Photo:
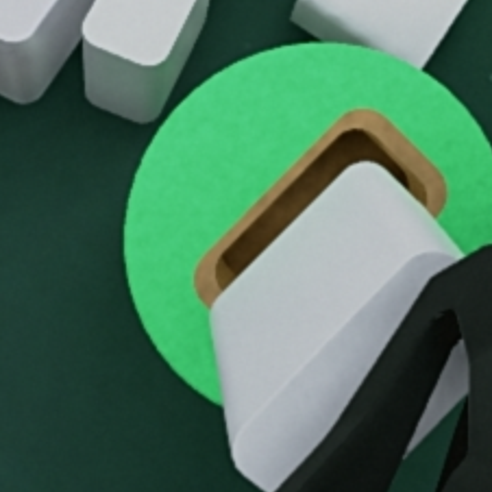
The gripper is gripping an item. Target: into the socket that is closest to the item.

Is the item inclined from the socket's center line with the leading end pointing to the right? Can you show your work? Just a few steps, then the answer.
Leading end at (323, 271)
30 mm back along its center line: (352, 333)
If it were straight, that would be at (333, 302)
The difference has a component of 19.1 px to the right
At about 5.24 px/mm, that's 19.1 / 5.24 = 3.6 mm
Its tail end leans asin(3.6 / 30) = 7° that way, so its leading end points to the left
So: no

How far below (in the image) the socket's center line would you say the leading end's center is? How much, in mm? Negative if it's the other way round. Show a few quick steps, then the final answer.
Leading end at (323, 271), socket at (323, 235)
Gap along the axis ≈ 30.8 mm
Pushed straight in, it lands at (316, 247)
Its miss has a component of 12.2 px toward the bottom of the picture
Scale that way ≈ 4.0 px/mm
Offset = 12.2 / 4.0 = 3.0 mm
So: 3.0

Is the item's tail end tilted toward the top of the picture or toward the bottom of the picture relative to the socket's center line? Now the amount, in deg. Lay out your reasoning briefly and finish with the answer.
Leading end at (323, 271)
30 mm back along its center line: (352, 333)
If it were straight, that would be at (333, 302)
The difference has a component of 33.7 px toward the bottom of the picture
At about 5.28 px/mm, that's 33.7 / 5.28 = 6.4 mm
Its tail end leans asin(6.4 / 30) = 12° that way, so its leading end points toward the top of the picture
So: down, 12°

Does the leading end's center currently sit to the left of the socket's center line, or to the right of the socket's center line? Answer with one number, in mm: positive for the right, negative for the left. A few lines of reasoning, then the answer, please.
Leading end at (323, 271), socket at (323, 235)
Gap along the axis ≈ 30.8 mm
Pushed straight in, it lands at (316, 247)
Its miss has a component of 7.1 px to the left
Scale that way ≈ 3.99 px/mm
Offset = 7.1 / 3.99 = 1.8 mm
So: -1.8

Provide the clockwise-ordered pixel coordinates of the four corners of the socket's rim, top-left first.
(356, 116), (439, 198), (289, 355), (202, 272)

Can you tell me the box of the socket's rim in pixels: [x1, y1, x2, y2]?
[202, 116, 439, 355]

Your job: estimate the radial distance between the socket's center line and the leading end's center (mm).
3.5 mm
